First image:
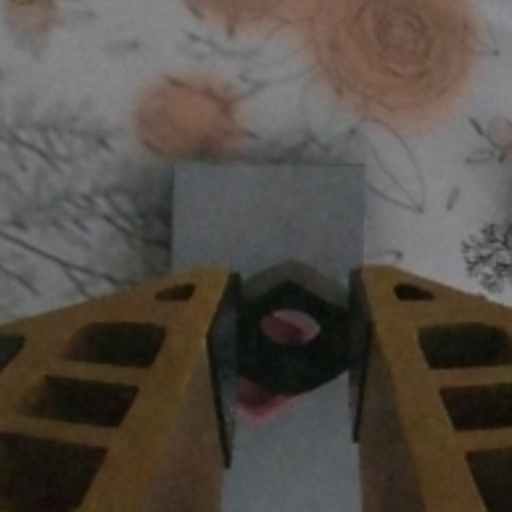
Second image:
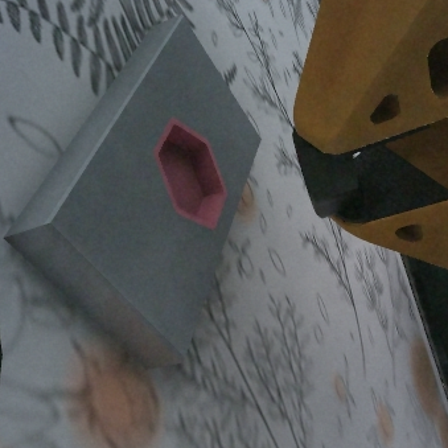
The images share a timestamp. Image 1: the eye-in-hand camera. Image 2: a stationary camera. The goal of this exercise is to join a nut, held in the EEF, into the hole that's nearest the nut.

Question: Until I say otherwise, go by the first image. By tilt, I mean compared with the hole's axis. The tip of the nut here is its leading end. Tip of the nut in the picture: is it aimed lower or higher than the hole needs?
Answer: higher
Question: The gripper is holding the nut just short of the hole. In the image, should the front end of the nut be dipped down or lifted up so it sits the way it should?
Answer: down
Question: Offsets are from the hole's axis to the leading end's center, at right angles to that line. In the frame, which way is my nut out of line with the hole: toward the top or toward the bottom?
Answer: top
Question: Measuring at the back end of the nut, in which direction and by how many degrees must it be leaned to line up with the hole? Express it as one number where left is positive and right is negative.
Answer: -12°
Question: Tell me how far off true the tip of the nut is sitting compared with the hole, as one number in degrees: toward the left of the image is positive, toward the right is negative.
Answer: -12°
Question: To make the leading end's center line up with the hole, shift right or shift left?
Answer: Left
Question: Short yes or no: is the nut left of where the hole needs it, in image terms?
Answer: No
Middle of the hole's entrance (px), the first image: (257, 362)
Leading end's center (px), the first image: (290, 313)
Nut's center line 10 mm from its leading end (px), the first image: (289, 343)
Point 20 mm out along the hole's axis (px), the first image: (272, 385)
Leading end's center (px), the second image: (304, 174)
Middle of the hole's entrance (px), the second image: (193, 174)
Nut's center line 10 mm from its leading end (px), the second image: (350, 160)
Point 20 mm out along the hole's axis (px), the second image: (265, 151)
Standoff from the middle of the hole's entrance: 3.34 cm
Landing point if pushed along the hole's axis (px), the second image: (172, 214)
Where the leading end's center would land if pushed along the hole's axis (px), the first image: (261, 291)
